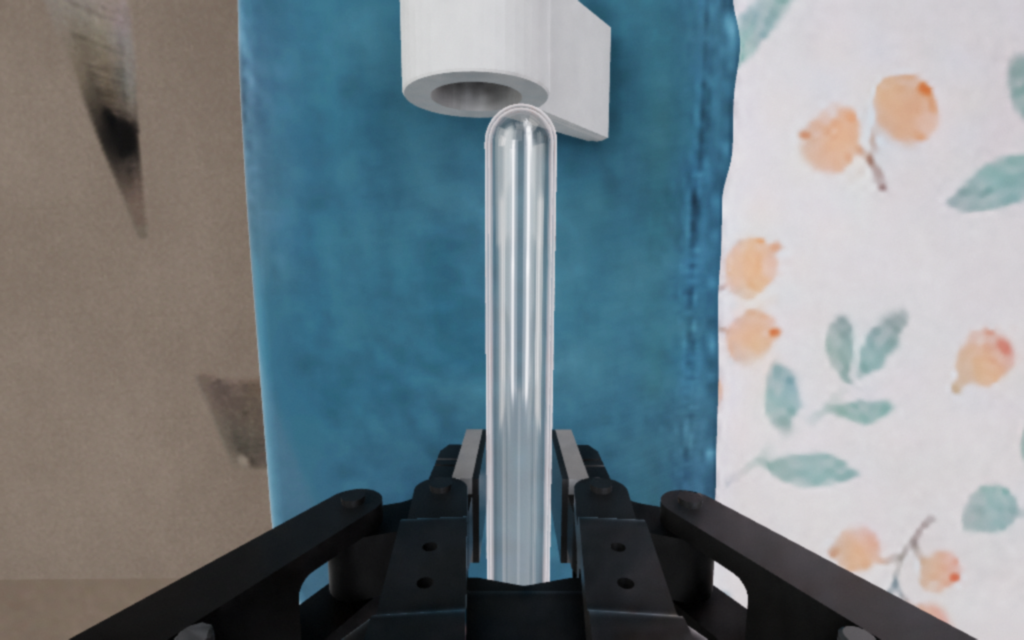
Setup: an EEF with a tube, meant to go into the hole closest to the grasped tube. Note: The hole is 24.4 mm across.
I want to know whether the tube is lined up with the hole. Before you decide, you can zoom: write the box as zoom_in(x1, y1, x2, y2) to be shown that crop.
zoom_in(370, 0, 740, 370)
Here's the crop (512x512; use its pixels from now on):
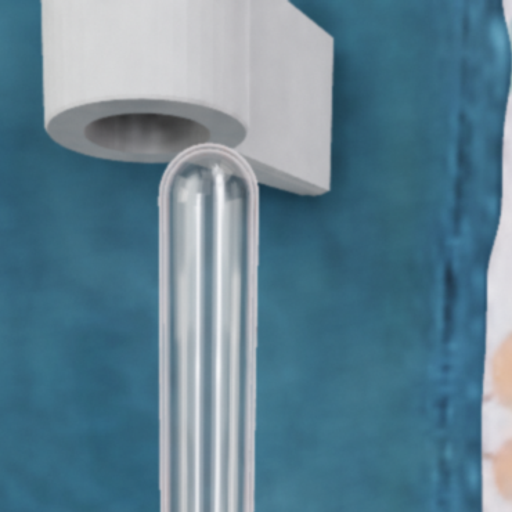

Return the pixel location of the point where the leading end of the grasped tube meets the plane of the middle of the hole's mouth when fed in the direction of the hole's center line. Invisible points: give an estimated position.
(209, 137)

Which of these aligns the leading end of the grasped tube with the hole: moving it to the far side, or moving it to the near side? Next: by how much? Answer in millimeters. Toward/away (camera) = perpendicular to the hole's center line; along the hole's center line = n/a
Near side, 1.1 mm

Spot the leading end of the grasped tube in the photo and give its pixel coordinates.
(209, 145)

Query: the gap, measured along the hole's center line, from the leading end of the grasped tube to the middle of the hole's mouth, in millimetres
1.4 mm

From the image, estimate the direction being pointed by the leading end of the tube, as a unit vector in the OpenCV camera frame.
[0.00, -0.99, -0.16]

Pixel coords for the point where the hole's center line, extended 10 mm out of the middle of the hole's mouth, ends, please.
(147, 189)

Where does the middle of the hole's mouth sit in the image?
(147, 135)

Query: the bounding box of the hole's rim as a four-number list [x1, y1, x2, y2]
[83, 113, 210, 153]

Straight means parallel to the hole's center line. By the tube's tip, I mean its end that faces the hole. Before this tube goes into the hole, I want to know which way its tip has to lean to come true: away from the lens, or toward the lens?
Away from the lens

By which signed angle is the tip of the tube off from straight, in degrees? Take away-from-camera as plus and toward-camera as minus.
-2°

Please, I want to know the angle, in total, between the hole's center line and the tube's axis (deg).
2°
